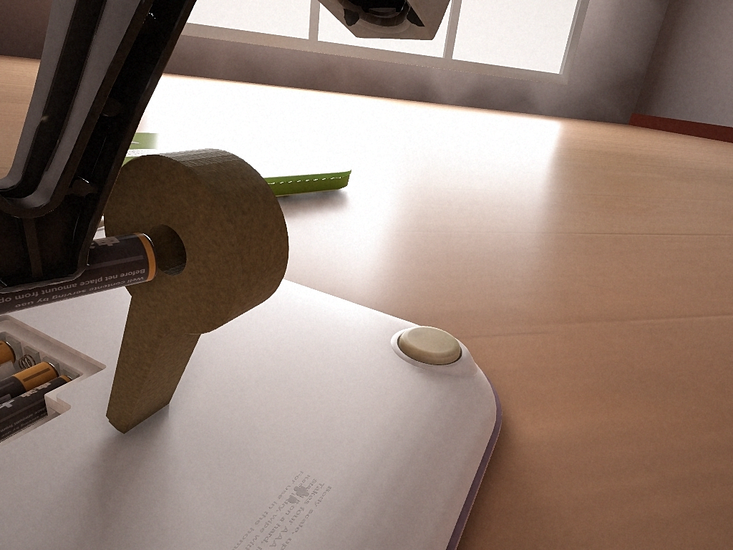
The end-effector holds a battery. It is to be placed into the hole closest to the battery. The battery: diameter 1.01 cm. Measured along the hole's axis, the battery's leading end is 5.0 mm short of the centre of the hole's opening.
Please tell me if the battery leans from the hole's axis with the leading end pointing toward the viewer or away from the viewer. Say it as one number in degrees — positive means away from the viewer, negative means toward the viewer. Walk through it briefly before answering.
If it were straight, the battery would be seen about 54° from end-on
It's seen about 67° from end-on
Its tail end leans 67 - 54 = 13° away from the viewer, so its leading end points toward the viewer
So: -13
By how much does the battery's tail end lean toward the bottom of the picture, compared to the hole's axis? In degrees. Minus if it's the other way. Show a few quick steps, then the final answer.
Leading end at (147, 255)
10 mm back along its center line: (96, 265)
If it were straight, that would be at (104, 270)
The difference has a component of 6.7 px toward the top of the picture
At about 5.32 px/mm, that's 6.7 / 5.32 = 1.3 mm
Its tail end leans asin(1.3 / 10) = 7° that way, so its leading end points toward the bottom of the picture
So: -7
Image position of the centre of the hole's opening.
(166, 250)
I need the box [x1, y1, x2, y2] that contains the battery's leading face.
[136, 232, 159, 279]
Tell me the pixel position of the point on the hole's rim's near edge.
(183, 244)
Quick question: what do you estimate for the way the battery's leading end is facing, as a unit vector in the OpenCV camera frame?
[0.65, -0.22, 0.73]
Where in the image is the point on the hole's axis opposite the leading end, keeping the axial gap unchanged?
(147, 256)
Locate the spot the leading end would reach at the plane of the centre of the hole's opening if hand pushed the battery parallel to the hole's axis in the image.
(166, 249)
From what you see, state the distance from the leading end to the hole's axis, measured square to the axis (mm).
0.2 mm
